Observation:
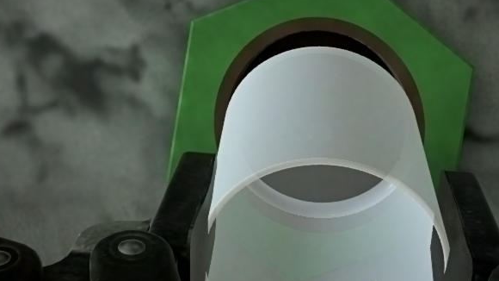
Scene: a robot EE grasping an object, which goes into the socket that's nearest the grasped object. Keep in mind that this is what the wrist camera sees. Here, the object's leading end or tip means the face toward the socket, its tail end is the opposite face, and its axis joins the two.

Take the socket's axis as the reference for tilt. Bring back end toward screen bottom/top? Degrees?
Toward screen top, 24.9°
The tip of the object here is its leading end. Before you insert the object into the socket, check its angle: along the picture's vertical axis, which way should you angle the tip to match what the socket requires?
Down
